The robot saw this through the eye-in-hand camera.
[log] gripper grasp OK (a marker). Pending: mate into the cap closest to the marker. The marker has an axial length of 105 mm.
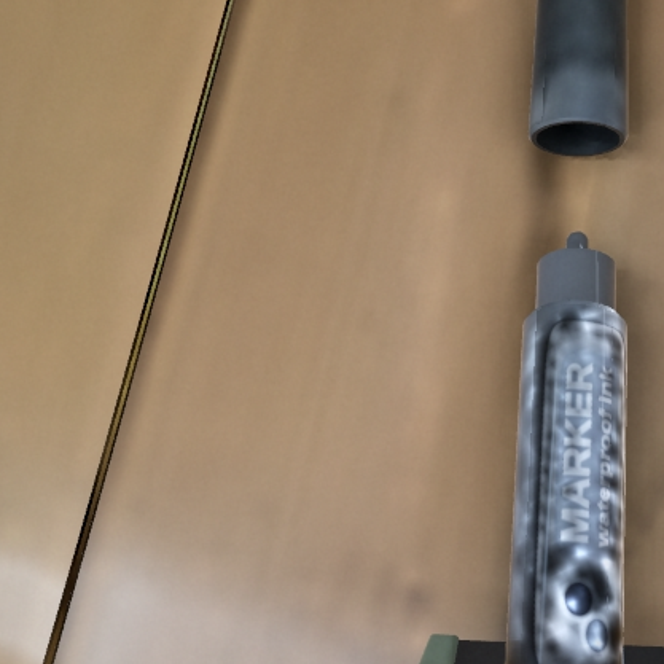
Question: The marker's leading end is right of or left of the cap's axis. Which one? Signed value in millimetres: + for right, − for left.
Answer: 0.5
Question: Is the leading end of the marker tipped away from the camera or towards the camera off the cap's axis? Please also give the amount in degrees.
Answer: Away, 14 deg
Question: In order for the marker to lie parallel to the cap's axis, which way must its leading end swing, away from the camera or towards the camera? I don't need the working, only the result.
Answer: Towards
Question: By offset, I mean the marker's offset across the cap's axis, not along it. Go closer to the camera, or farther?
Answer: Farther.
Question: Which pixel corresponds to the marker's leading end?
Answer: (577, 232)
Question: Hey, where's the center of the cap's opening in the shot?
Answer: (577, 139)
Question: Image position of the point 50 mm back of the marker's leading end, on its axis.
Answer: (569, 485)
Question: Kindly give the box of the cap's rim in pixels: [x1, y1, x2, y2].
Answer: [536, 123, 619, 154]
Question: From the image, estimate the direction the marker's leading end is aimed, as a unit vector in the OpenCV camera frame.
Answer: [0.05, -0.95, 0.31]
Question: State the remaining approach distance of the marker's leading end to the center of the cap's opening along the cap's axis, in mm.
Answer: 19.2 mm
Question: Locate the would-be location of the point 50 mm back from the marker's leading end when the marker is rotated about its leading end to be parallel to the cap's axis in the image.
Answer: (569, 498)
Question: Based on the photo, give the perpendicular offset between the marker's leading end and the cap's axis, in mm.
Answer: 3.0 mm
